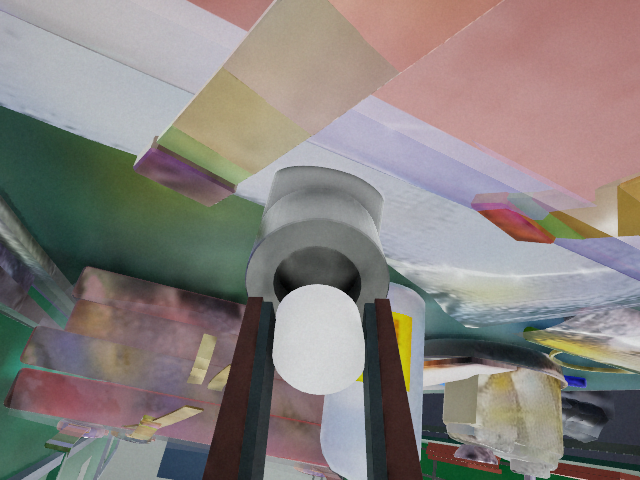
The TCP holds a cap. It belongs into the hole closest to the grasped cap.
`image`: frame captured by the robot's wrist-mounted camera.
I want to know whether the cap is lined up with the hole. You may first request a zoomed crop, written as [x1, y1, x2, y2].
[190, 220, 400, 430]
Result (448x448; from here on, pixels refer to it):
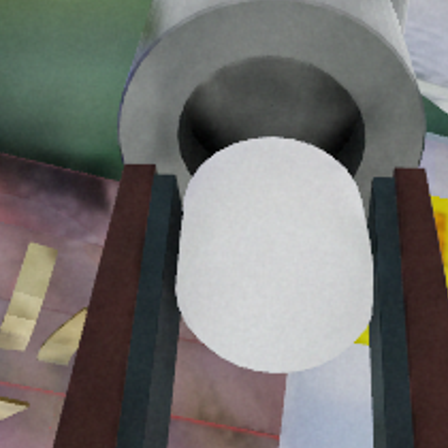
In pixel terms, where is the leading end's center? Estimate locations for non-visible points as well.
(272, 215)
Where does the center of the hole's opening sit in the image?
(271, 139)
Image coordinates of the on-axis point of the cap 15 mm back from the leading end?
(270, 279)
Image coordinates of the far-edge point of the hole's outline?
(271, 217)
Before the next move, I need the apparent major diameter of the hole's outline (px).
187 px
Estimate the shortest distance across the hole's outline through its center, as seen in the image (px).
159 px
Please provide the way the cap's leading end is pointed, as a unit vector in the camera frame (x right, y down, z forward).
[0.02, -0.41, 0.91]
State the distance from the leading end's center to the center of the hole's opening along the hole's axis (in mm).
11.2 mm
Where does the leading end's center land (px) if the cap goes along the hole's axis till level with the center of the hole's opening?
(272, 174)
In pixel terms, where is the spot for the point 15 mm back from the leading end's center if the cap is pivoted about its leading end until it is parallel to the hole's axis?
(272, 280)
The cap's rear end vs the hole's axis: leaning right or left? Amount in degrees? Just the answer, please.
left, 1°
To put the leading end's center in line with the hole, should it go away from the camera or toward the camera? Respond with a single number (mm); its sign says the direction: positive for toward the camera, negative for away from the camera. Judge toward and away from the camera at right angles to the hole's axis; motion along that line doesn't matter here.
+6.8
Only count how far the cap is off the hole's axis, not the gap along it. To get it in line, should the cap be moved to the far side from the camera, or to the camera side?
To the camera side, 6.8 mm.
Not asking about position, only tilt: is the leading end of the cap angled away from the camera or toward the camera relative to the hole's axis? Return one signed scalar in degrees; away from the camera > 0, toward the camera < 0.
+1
